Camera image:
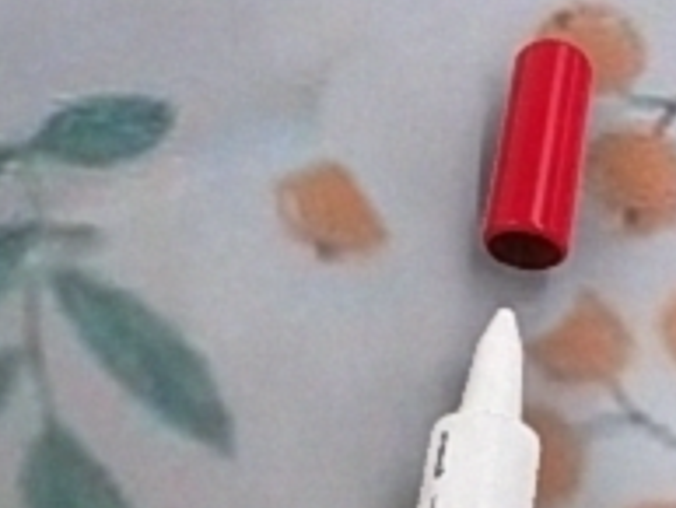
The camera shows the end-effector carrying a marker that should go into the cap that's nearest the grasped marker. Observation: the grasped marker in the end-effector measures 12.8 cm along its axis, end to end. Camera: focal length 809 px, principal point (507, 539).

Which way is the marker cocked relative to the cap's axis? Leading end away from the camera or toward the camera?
Away
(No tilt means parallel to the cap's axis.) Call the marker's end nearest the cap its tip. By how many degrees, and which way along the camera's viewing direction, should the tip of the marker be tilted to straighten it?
15° toward the camera
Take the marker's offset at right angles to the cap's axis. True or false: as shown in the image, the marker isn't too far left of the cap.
False
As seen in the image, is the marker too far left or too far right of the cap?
Too far left
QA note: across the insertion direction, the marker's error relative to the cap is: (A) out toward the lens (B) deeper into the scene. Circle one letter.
A
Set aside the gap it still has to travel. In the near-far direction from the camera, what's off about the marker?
It's too near the camera.
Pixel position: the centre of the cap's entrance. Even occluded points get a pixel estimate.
(524, 251)
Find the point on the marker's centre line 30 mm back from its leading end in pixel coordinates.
(483, 460)
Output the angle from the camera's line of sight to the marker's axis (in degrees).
51°
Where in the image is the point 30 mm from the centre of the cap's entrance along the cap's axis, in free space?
(499, 408)
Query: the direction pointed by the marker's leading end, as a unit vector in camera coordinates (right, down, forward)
[0.12, -0.91, 0.40]
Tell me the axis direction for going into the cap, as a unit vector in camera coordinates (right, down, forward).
[0.15, -0.98, 0.14]
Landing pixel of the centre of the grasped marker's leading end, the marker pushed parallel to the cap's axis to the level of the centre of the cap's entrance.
(516, 243)
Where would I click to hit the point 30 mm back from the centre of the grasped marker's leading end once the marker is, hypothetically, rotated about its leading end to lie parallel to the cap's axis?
(479, 477)
